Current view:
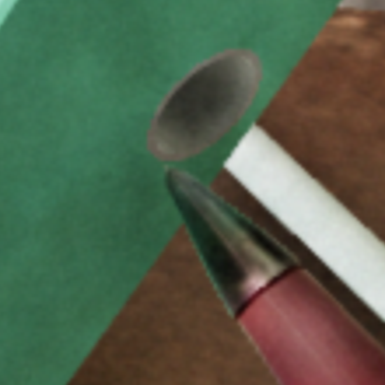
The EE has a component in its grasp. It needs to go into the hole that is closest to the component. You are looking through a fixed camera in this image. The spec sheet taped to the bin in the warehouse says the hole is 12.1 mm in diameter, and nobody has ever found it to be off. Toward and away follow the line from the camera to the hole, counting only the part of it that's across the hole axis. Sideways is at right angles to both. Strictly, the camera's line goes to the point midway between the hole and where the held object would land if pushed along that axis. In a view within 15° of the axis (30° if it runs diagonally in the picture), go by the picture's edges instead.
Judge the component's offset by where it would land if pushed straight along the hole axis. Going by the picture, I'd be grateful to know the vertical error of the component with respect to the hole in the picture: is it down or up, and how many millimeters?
Down, 6.9 mm

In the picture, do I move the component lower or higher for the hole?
Move it higher in the picture.

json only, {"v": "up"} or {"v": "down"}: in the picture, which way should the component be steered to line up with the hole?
{"v": "up"}

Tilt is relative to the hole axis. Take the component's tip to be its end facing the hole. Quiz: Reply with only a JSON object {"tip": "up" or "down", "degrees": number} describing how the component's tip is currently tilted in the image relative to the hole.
{"tip": "up", "degrees": 5}

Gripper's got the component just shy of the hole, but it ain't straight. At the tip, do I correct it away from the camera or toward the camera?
Away
